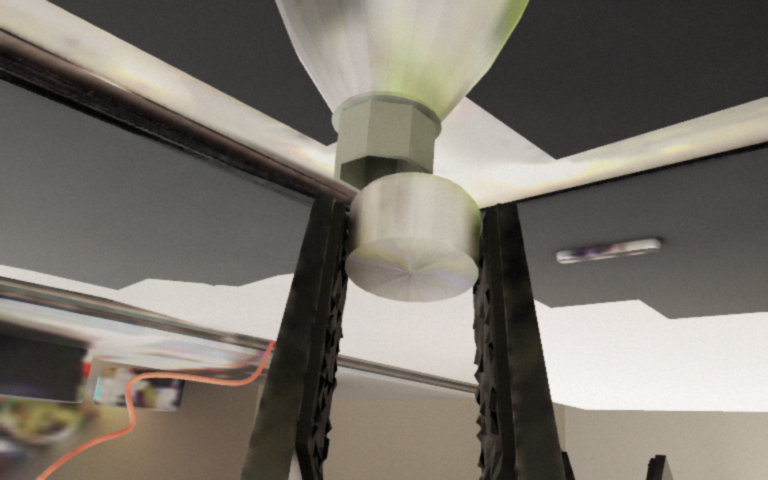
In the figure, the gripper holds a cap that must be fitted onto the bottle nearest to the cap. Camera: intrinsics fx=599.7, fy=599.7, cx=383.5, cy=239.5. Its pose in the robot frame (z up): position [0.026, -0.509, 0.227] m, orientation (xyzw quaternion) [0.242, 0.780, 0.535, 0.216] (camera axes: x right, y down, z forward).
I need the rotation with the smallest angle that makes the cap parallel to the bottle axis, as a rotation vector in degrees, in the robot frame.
[-10, 7, 0]
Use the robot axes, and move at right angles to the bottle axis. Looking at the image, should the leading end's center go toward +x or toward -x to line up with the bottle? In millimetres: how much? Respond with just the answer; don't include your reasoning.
6.3 mm +x
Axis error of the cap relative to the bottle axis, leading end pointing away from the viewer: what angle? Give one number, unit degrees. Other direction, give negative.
12
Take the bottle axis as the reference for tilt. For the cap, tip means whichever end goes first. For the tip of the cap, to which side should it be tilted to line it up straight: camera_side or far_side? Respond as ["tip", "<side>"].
["tip", "camera_side"]
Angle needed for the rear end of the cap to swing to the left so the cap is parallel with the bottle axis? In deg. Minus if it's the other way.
0
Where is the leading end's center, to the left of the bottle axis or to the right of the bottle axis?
right
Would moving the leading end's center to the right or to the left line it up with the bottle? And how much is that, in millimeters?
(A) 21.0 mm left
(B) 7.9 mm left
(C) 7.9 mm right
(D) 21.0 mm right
B
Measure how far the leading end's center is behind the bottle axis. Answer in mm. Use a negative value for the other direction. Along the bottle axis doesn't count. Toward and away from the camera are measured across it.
-0.1
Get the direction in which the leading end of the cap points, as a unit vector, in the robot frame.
[0.13, 0.17, -0.98]
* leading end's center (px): (415, 208)
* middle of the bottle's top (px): (382, 176)
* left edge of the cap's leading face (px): (353, 203)
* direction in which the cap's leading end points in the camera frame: [0.08, -0.85, 0.53]
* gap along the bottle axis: 7.4 mm
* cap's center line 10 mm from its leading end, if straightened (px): (412, 251)
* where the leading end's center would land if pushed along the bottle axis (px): (417, 178)
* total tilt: 12°
